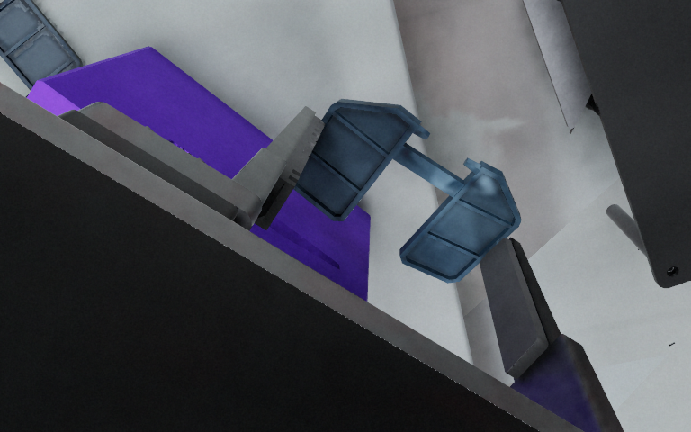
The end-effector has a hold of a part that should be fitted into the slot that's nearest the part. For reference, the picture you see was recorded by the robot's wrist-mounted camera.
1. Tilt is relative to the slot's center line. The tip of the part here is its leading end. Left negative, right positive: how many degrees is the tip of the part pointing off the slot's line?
3.2°
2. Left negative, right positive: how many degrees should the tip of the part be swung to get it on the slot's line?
-3.2°
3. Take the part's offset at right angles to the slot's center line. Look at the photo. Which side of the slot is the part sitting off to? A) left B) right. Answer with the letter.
B
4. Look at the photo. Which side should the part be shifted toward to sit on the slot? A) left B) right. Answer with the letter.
A
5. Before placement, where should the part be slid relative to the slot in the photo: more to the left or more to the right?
It should be slid more to the left.
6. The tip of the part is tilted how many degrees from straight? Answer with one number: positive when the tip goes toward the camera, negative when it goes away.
-19.5°
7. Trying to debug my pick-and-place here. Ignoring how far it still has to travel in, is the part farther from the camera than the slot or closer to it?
Farther
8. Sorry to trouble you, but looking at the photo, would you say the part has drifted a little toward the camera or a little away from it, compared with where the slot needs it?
away
